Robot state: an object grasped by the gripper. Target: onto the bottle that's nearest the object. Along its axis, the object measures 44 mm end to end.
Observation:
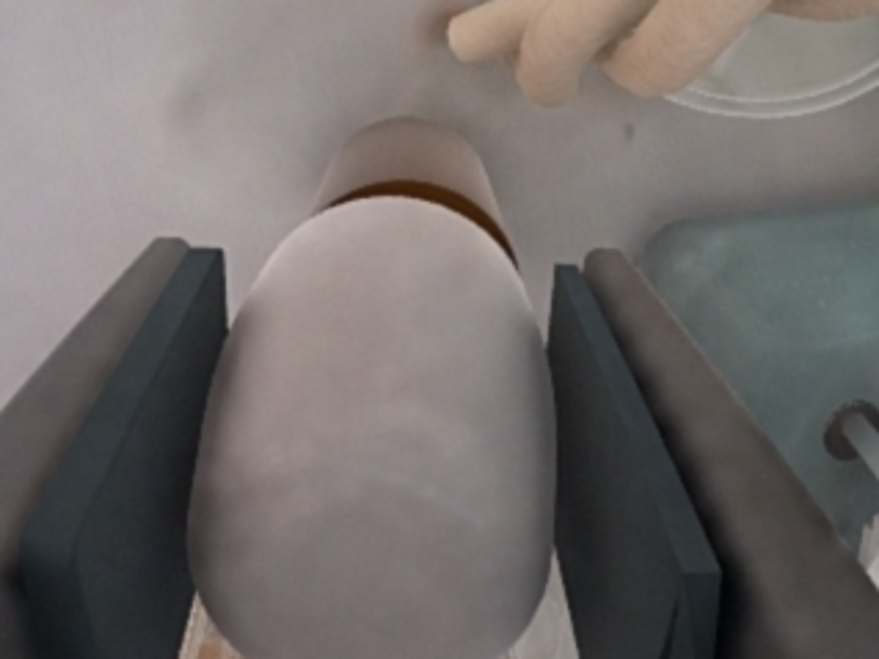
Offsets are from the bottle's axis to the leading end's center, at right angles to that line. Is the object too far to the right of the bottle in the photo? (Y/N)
N

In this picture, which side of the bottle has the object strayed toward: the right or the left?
It has strayed toward the left.

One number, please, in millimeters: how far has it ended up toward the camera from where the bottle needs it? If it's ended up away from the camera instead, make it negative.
+6 mm

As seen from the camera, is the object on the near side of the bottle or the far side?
near

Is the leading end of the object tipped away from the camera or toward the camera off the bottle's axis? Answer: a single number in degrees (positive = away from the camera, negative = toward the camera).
0

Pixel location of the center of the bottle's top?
[404, 304]

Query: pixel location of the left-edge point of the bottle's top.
[289, 304]

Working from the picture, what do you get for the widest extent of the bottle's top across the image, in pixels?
228 px

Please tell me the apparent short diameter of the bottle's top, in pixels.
213 px

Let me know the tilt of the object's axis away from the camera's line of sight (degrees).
22 degrees

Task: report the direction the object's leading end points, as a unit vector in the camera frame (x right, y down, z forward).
[0.03, -0.39, 0.92]

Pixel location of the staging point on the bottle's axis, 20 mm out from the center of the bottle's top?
[406, 367]

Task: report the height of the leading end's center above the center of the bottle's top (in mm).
24 mm

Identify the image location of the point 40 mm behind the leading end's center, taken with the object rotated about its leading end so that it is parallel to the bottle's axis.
[385, 568]

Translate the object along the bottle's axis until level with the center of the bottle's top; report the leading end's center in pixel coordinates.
[391, 263]
